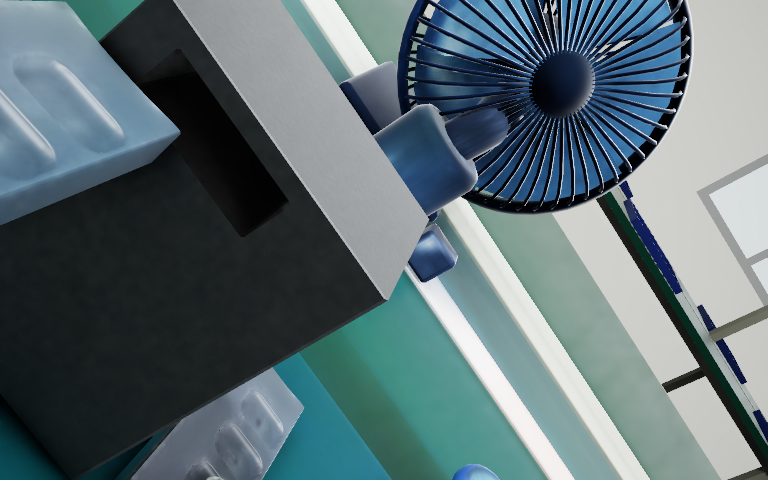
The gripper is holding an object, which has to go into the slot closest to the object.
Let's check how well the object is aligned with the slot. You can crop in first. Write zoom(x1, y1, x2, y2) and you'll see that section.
zoom(0, 0, 430, 430)
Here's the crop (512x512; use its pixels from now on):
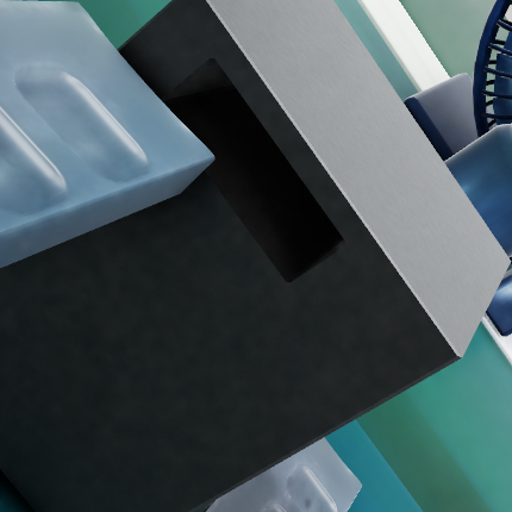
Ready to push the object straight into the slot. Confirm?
Not yet. Swing the object's back end 2.3° further from the camera, pivoting on its leading end. Roll it 6.2° clockwise, as seen from its back end. Move the object 17 mm toward the bottom of the picture and 16 mm nearer to the camera. Then push it straight in.
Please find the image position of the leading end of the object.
[130, 99]
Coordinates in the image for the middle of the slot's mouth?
[251, 174]
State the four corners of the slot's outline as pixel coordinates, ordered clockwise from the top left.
[155, 103], [212, 55], [347, 244], [287, 284]
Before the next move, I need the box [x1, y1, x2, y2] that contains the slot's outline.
[155, 55, 347, 284]
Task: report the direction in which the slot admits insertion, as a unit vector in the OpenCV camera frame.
[0.21, -0.32, 0.92]
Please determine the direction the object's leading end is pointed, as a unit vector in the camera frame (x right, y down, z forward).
[0.17, -0.30, 0.94]
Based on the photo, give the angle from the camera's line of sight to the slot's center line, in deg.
27.9°
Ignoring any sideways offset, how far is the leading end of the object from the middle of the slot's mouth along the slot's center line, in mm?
1 mm
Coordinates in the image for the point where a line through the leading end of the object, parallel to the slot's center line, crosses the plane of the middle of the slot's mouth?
[132, 99]
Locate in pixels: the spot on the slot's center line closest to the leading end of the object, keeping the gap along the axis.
[250, 175]
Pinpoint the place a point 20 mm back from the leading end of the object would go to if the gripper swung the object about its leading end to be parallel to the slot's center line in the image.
[52, 115]
